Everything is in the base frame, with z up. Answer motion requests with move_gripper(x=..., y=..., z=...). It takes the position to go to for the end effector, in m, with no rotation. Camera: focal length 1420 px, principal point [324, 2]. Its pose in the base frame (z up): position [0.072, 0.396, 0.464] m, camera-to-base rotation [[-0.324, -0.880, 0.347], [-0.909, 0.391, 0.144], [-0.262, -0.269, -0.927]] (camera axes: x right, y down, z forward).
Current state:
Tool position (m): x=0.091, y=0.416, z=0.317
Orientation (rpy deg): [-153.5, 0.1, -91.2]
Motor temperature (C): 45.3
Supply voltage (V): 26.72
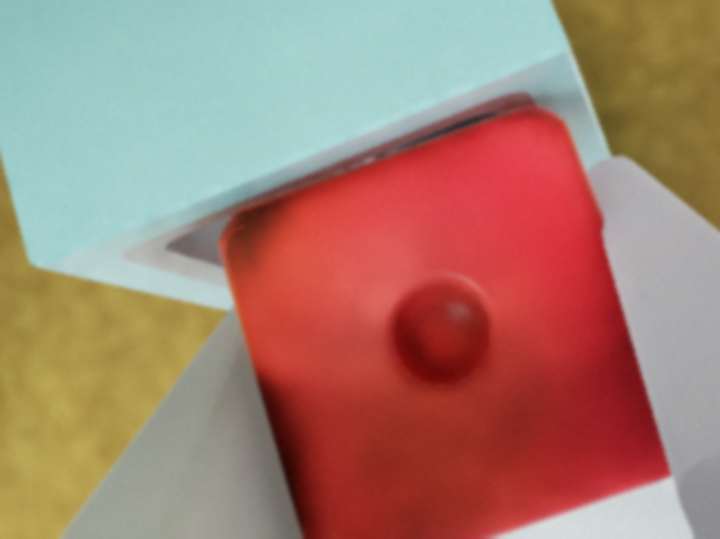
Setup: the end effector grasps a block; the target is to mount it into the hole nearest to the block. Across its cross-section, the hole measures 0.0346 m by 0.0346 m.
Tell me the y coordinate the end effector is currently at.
0.416
